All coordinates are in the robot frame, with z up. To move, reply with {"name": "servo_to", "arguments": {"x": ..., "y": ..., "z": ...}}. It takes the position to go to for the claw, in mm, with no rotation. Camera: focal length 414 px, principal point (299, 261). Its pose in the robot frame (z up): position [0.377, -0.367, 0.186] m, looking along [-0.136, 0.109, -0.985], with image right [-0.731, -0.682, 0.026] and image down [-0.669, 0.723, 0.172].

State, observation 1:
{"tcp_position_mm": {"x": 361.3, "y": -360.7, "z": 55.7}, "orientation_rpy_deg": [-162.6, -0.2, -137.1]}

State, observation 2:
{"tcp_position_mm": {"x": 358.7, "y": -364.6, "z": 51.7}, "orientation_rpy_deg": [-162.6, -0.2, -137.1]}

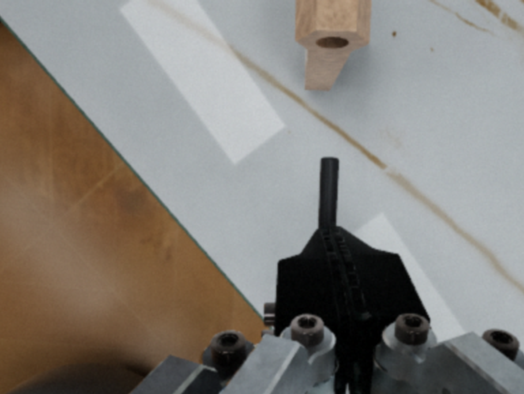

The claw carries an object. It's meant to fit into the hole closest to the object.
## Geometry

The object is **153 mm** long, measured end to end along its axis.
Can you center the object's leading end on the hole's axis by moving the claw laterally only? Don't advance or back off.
{"name": "servo_to", "arguments": {"x": 359.3, "y": -364.1, "z": 54.0}}
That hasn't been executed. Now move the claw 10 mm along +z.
{"name": "servo_to", "arguments": {"x": 358.7, "y": -364.6, "z": 61.7}}
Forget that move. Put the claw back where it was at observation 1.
{"name": "servo_to", "arguments": {"x": 361.3, "y": -360.7, "z": 55.7}}
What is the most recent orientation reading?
[-162.6, -0.2, -137.1]
